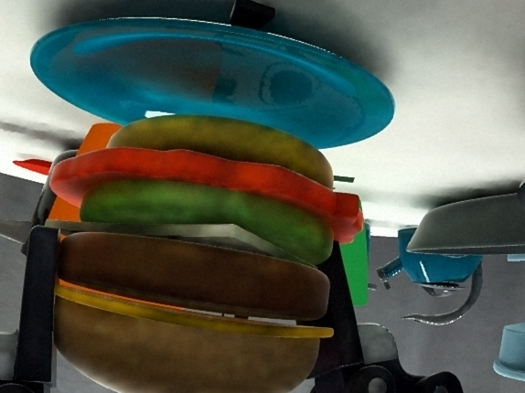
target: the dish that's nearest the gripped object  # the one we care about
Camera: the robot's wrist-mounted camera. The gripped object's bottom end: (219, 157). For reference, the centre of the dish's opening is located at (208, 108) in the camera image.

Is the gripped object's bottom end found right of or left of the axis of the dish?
right

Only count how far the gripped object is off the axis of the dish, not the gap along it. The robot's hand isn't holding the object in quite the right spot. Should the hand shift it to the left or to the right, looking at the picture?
It should shift it to the left.

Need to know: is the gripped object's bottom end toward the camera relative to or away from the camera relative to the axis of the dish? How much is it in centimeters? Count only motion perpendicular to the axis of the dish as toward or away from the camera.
0.37 cm away

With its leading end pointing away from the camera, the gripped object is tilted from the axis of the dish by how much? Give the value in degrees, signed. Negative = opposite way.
9

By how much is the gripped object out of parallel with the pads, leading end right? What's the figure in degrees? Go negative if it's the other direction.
10
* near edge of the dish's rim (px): (214, 38)
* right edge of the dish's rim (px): (367, 130)
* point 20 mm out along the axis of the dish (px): (196, 180)
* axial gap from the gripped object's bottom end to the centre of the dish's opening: 1.24 cm
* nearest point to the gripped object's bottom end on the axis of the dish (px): (200, 152)
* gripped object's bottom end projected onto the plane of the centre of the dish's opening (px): (226, 114)
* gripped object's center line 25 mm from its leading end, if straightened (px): (204, 248)
